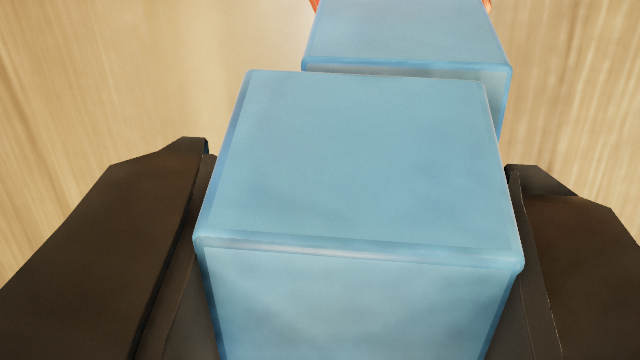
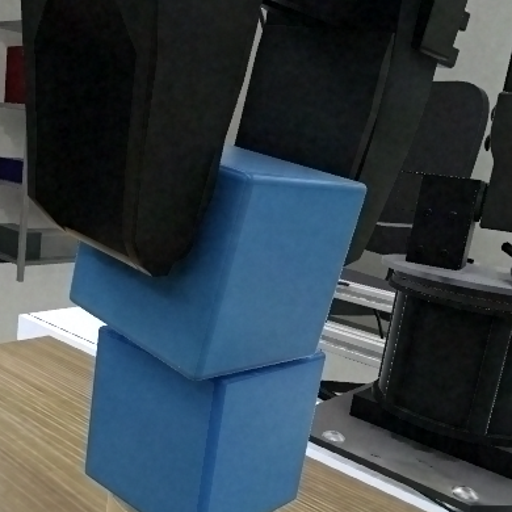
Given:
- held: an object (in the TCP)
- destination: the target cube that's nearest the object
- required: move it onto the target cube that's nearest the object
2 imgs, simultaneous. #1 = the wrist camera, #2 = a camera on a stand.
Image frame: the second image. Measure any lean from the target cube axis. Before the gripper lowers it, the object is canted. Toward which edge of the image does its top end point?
Right
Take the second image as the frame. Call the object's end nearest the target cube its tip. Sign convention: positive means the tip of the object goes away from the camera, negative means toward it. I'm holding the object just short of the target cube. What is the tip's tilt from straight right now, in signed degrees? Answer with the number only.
4
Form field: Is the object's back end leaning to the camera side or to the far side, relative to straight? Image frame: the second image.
The back end leans 4° to the camera side.
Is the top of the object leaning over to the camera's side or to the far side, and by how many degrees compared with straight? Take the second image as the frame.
To the camera's side, 4 degrees.
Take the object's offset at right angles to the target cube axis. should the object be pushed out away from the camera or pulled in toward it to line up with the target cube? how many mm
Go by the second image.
pushed out away from the camera, 4.6 mm
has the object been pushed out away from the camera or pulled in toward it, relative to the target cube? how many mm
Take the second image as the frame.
pulled in toward the camera, 4.6 mm
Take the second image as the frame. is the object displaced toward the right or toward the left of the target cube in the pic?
toward the left
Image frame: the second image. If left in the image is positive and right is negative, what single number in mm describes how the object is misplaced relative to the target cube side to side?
+3.6 mm
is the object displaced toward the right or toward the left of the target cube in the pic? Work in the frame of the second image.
toward the left
